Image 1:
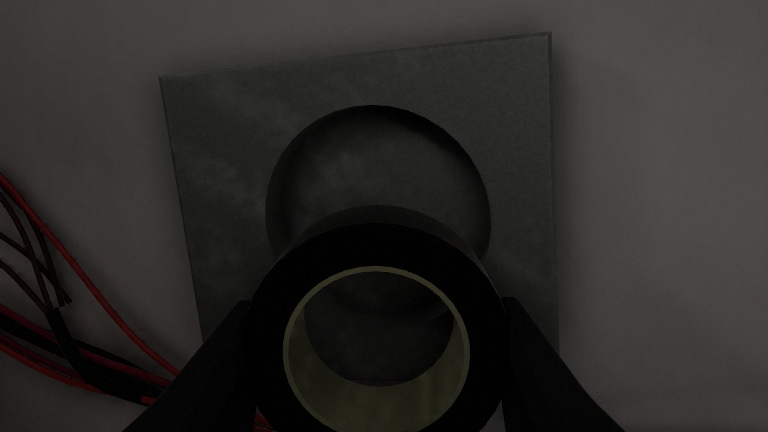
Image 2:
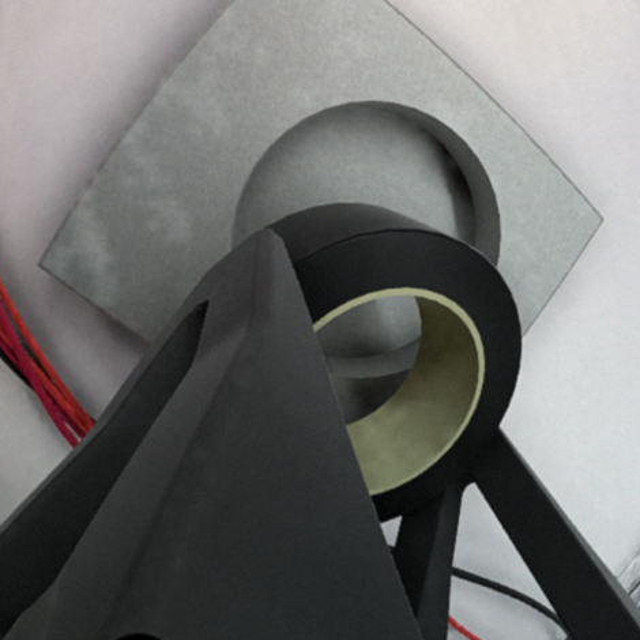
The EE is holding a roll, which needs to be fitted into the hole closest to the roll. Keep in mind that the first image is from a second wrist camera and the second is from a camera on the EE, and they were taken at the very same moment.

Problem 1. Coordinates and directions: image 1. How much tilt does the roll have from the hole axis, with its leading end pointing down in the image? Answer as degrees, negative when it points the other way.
1

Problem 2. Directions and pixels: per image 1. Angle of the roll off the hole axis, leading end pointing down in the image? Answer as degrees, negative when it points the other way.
1

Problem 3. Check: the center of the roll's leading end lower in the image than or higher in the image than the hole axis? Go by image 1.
lower

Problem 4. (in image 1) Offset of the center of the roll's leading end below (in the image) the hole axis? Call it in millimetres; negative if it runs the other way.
21.1

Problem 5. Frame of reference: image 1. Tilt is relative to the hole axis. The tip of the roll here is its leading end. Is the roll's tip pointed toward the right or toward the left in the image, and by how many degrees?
Toward the left, 11°

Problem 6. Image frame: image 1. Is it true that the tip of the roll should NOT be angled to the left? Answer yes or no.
yes
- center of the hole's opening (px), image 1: (373,223)
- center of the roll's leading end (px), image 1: (378,317)
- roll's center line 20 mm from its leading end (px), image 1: (376,354)
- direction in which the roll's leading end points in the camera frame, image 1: [0.02, -0.20, 0.98]
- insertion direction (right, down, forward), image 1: [0.21, -0.21, 0.95]
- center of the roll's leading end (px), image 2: (337,349)
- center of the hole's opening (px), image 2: (376,244)
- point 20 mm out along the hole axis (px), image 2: (408,260)
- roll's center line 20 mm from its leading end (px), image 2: (381,401)
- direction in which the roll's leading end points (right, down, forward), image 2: [-0.40, -0.32, 0.86]
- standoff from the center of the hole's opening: 12.5 mm
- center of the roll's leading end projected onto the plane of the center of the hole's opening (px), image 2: (324,329)
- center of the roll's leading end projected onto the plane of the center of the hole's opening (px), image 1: (388,299)

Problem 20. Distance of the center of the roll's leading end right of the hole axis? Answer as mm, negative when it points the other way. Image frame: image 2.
-11.5

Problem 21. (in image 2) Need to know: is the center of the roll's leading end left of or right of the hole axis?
left

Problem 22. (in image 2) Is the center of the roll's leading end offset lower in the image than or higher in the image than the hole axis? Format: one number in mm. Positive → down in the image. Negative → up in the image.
18.2

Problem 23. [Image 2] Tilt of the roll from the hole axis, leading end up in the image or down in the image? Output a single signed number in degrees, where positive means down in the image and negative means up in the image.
-7

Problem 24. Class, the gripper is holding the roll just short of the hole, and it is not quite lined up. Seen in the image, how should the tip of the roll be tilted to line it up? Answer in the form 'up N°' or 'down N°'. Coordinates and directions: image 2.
down 7°
